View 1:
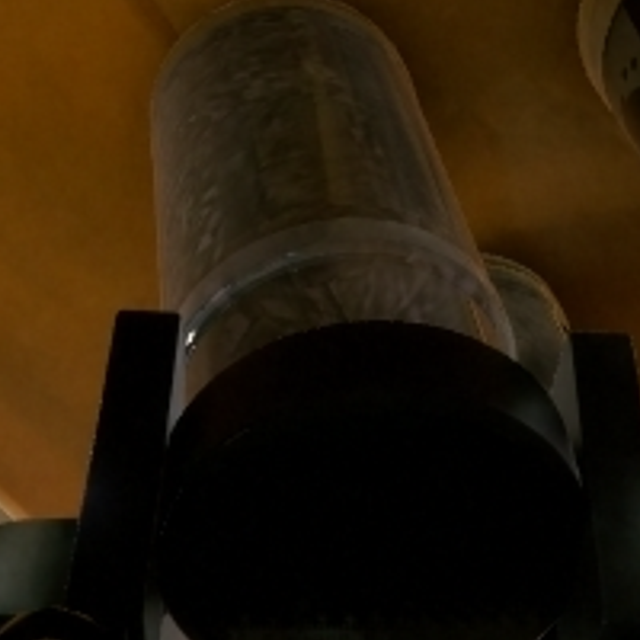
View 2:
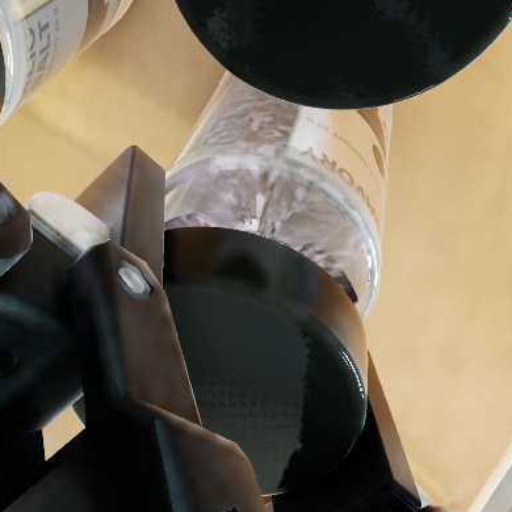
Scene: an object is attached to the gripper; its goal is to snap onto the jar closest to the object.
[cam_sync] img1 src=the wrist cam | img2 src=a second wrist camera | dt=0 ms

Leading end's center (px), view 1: (367, 484)
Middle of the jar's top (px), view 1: (344, 395)
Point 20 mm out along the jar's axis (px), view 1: (370, 512)
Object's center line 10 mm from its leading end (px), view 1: (374, 551)
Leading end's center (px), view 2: (219, 343)
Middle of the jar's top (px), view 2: (250, 271)
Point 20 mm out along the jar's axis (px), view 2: (226, 343)
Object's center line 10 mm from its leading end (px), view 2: (208, 390)
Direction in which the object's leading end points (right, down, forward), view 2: [0.21, -0.55, 0.81]
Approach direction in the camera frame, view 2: [0.27, -0.49, 0.83]
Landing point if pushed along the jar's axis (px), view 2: (241, 278)
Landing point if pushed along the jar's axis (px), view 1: (344, 380)
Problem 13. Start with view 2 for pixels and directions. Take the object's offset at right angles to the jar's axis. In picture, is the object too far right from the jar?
No
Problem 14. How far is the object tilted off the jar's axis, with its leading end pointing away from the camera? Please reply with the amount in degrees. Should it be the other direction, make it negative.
-3
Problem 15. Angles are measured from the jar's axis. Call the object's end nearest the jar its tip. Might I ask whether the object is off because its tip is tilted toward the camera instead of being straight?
Yes
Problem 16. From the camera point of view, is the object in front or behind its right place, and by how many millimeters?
Behind, 2.1 mm
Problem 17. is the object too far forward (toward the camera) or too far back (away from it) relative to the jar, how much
too far back, 2.1 mm
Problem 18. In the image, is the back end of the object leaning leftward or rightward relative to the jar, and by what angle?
Rightward, 4°
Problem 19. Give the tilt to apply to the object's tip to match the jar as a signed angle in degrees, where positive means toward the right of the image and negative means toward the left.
+4°
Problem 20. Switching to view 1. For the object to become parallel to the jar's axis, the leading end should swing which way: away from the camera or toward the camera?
Toward
